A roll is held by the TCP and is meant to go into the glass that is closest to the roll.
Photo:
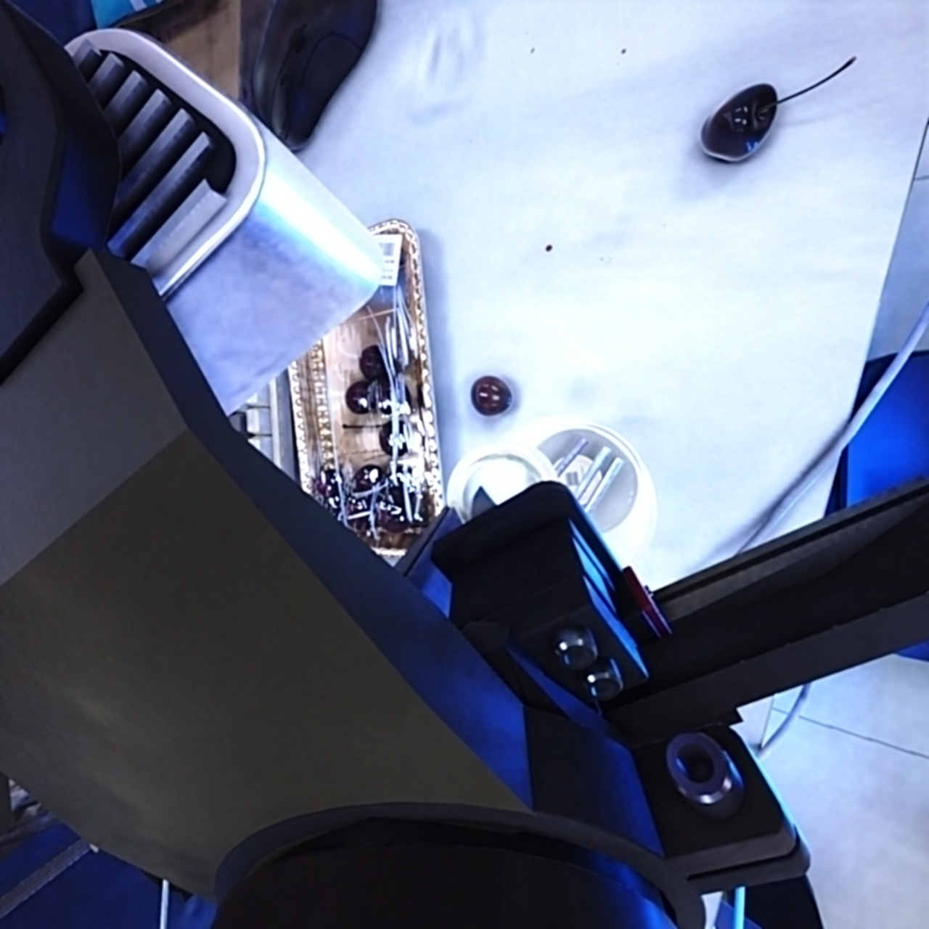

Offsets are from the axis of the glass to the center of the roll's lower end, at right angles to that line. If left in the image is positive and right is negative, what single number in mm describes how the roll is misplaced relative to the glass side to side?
+15 mm

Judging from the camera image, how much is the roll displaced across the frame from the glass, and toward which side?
15 mm toward the left

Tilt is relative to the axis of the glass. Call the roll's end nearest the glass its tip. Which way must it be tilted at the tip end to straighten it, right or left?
right

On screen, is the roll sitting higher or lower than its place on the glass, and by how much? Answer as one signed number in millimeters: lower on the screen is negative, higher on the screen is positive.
+9 mm

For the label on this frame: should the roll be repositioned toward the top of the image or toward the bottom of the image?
Bottom

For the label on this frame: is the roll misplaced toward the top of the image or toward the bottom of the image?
Top
